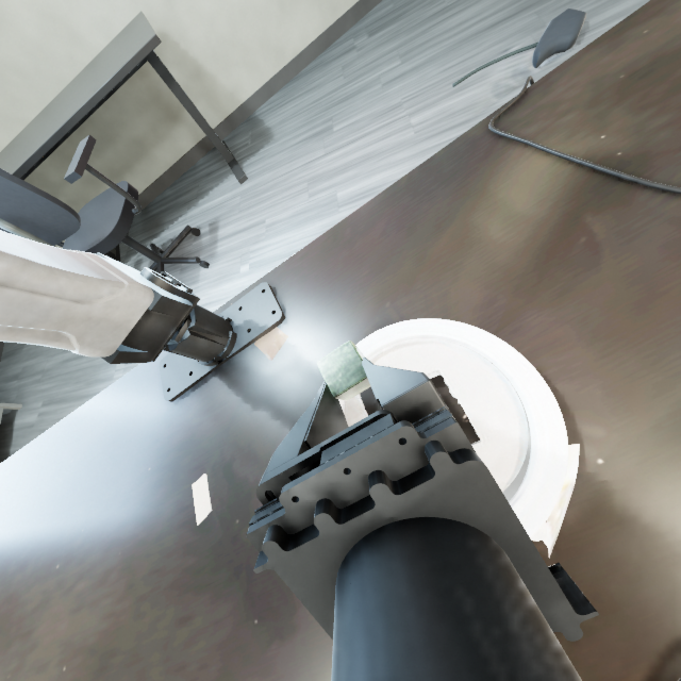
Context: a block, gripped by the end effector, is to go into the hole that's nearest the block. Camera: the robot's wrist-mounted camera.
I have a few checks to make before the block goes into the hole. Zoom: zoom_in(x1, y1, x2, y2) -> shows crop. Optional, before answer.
zoom_in(300, 320, 420, 440)
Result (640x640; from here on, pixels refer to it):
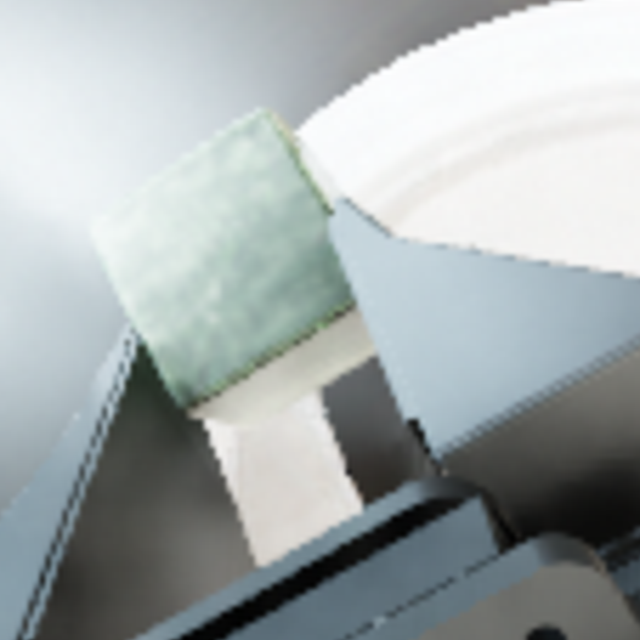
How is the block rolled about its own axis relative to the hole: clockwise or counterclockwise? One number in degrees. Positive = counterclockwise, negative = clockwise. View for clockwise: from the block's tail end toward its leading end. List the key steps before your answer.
Across its leading end, its midline runs from (202, 346) to (372, 237)
Matched to the hole, that would run from (198, 337) to (377, 247)
So it's rolled about 6° counterclockwise
So: 6
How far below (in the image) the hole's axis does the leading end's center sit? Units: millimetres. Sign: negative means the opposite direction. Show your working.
Leading end at (286, 292), hole at (418, 374)
Gap along the axis ≈ 41.1 mm
Pushed straight in, it lands at (358, 339)
Its miss has a component of 38.5 px up in the image
Scale that way ≈ 5.85 px/mm
Offset = 38.5 / 5.85 = 6.6 mm
So: -6.6
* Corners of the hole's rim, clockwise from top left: (285, 330), (471, 237), (565, 423), (363, 517)
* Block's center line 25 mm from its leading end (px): (234, 260)
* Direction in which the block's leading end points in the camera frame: [0.32, 0.29, 0.90]
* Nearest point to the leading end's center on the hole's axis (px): (356, 333)
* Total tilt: 3°
